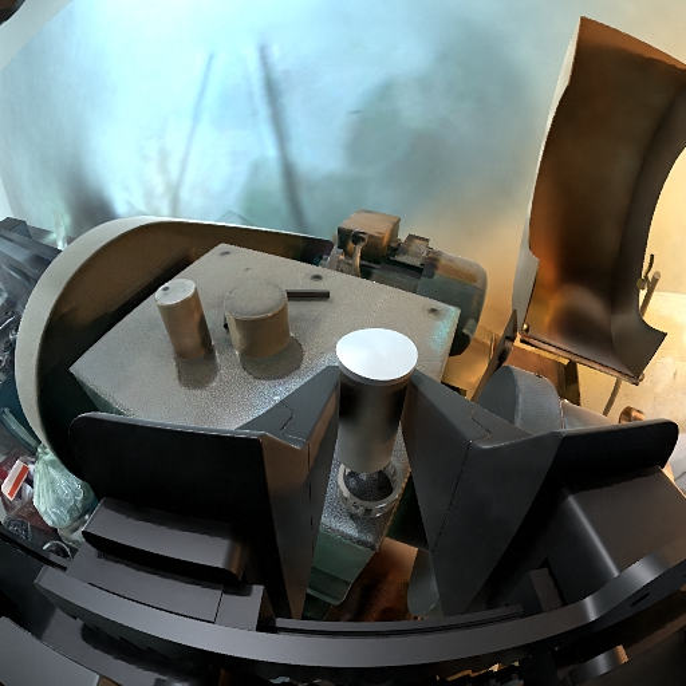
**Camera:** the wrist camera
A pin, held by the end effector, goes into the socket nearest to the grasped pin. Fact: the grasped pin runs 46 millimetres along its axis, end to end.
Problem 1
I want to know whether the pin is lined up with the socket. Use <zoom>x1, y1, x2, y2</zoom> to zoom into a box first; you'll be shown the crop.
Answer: <zoom>280, 330, 520, 570</zoom>
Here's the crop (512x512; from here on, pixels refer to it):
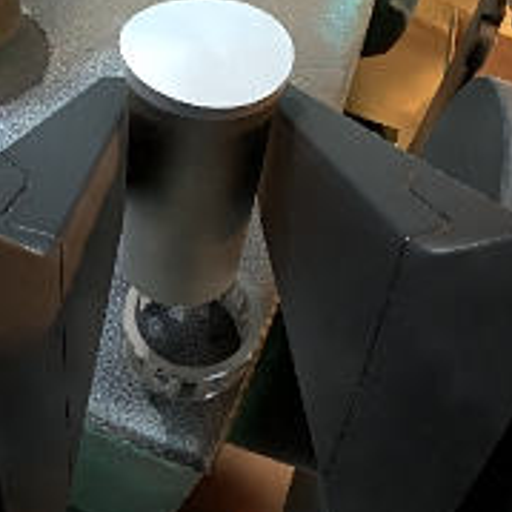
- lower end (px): (179, 258)
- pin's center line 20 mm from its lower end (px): (190, 181)
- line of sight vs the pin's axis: 35°
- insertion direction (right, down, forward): [-0.04, 0.71, 0.70]
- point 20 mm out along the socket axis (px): (208, 261)
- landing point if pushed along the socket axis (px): (175, 280)
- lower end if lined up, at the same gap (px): (199, 292)
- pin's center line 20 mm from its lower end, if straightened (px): (192, 194)
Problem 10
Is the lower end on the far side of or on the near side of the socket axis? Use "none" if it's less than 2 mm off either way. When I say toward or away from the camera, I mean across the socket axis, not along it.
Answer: far side
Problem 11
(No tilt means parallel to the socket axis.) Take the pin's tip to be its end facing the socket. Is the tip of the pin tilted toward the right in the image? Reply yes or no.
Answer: yes
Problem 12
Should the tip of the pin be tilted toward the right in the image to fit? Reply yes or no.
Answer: no
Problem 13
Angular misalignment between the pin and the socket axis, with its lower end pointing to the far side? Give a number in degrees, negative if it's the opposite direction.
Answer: -7
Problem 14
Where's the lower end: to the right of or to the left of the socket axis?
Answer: left
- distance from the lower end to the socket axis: 0.0070 m
